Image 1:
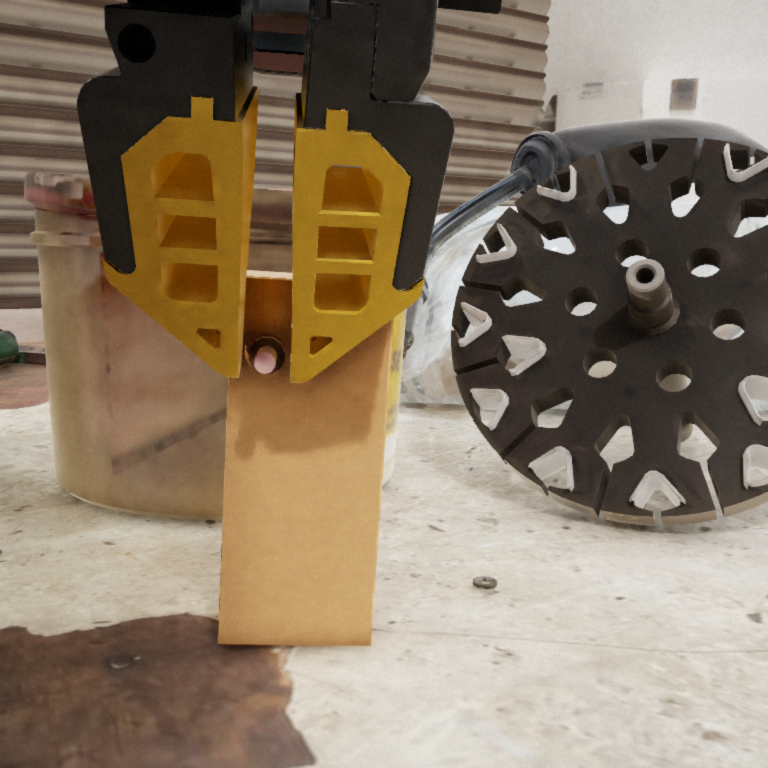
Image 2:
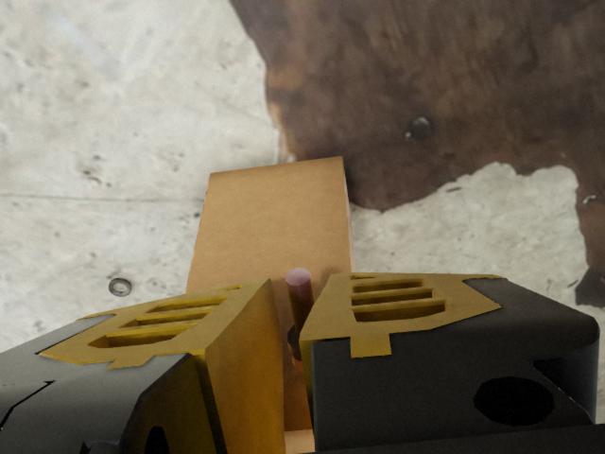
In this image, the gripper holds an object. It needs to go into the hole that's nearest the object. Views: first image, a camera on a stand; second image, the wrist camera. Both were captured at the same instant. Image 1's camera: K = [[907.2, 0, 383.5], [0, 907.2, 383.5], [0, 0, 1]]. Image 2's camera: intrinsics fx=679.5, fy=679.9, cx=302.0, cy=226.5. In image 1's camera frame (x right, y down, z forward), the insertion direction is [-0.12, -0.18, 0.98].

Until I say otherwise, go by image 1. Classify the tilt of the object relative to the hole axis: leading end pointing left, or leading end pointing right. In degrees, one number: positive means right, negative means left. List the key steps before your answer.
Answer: Leading end at (267, 354)
10 mm back along its center line: (266, 359)
If it were straight, that would be at (266, 361)
The difference has a component of 0.3 px left
At about 4.64 px/mm, that's 0.3 / 4.64 = 0.1 mm
Its rear end leans asin(0.1 / 10) = 1° that way, so its leading end points right
Answer: 1

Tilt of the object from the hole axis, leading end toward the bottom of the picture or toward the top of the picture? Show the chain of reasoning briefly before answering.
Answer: Leading end at (267, 354)
10 mm back along its center line: (266, 359)
If it were straight, that would be at (266, 361)
The difference has a component of 2.0 px toward the top of the picture
At about 4.56 px/mm, that's 2.0 / 4.56 = 0.4 mm
Its rear end leans asin(0.4 / 10) = 2° that way, so its leading end points toward the bottom of the picture
Answer: down
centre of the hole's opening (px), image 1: (264, 352)
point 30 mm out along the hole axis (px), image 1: (263, 373)
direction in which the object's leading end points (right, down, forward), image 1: [-0.11, -0.13, 0.98]
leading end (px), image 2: (310, 345)
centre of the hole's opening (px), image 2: (315, 355)
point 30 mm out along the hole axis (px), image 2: (290, 232)
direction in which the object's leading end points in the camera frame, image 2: [0.14, 0.76, 0.63]
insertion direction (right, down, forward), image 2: [0.15, 0.79, 0.59]
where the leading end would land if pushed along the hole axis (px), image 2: (312, 355)
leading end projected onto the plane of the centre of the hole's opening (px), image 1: (267, 352)

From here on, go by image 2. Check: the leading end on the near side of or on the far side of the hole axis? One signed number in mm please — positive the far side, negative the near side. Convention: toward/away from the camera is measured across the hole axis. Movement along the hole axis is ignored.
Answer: 0.1

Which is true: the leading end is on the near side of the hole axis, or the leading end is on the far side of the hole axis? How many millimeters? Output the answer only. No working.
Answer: far side, 0.1 mm
